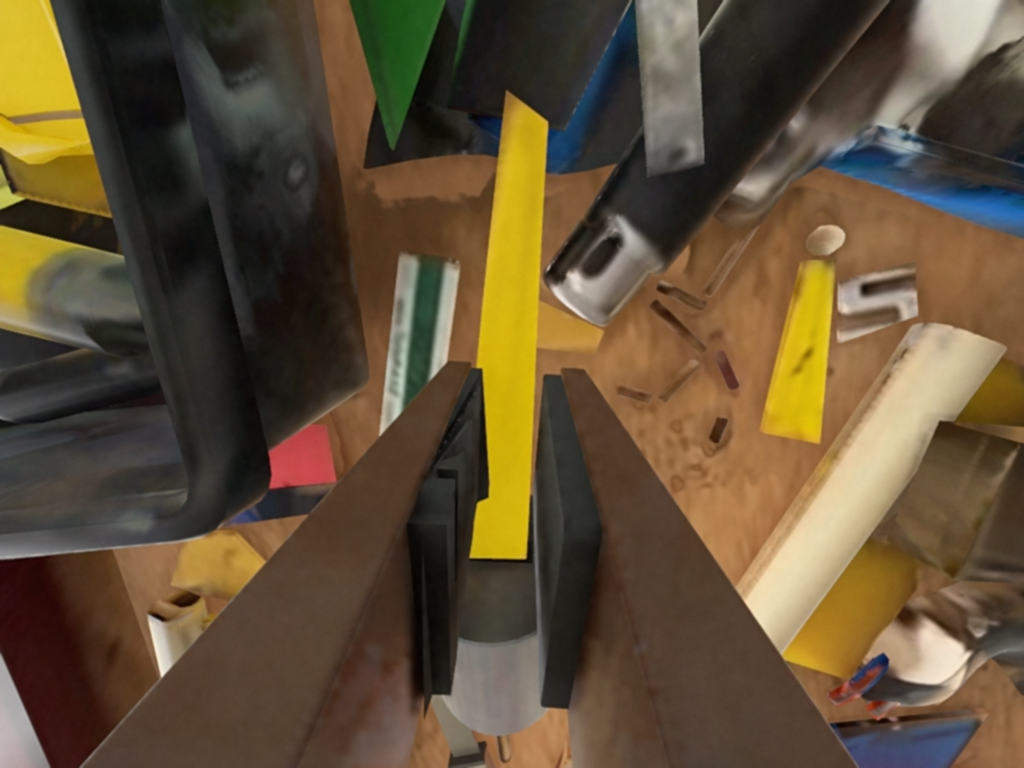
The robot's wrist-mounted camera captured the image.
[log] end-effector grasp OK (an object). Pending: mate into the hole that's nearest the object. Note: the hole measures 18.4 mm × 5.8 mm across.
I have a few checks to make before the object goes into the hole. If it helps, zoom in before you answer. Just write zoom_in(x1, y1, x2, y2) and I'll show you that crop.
zoom_in(320, 330, 670, 680)
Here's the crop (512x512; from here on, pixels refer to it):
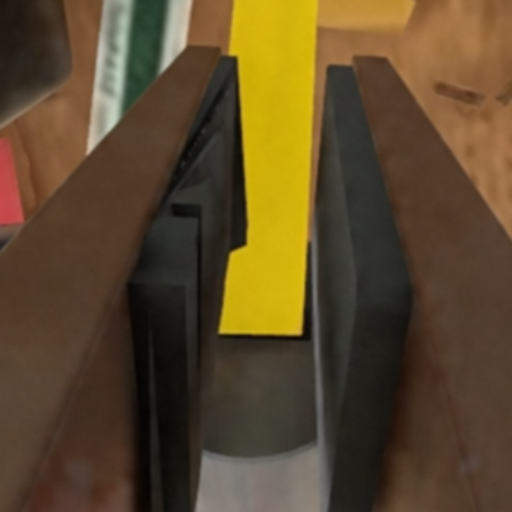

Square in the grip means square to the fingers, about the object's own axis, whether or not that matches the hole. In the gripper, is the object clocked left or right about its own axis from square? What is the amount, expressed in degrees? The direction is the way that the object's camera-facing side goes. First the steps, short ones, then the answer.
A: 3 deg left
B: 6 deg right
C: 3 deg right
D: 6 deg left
Across its leading end, its midline runs from (201, 326) to (300, 328)
Square in the fingers, that would run from (201, 323) to (300, 331)
So it's rolled about 6° right
Answer: B

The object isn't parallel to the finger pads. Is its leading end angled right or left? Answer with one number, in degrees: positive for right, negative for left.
-2

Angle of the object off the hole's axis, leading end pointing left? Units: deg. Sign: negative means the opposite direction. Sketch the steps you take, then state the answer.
Leading end at (251, 327)
30 mm back along its center line: (265, 149)
If it were straight, that would be at (240, 175)
The difference has a component of 27.1 px right
At about 7.8 px/mm, that's 27.1 / 7.8 = 3.5 mm
Its tail end leans asin(3.5 / 30) = 7° that way, so its leading end points left
Answer: 7

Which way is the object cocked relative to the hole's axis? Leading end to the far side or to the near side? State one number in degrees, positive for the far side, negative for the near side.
-11

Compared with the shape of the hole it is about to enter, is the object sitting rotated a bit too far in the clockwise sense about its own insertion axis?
No

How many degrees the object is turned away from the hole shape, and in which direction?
7° counterclockwise

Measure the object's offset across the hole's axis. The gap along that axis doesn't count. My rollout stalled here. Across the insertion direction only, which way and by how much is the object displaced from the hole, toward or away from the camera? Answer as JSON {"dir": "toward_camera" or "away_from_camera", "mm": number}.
{"dir": "toward_camera", "mm": 3.8}

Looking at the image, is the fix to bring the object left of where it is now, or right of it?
The fix is to bring it right.

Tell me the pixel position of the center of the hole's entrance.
(255, 322)

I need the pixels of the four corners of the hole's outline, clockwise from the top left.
(202, 304), (312, 308), (312, 341), (195, 336)

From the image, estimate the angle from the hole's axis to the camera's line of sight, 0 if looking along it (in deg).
35

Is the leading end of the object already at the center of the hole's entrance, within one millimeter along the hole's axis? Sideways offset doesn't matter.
No

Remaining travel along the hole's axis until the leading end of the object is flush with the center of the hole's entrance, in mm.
4.3 mm

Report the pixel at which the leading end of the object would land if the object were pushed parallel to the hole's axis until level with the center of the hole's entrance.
(252, 344)
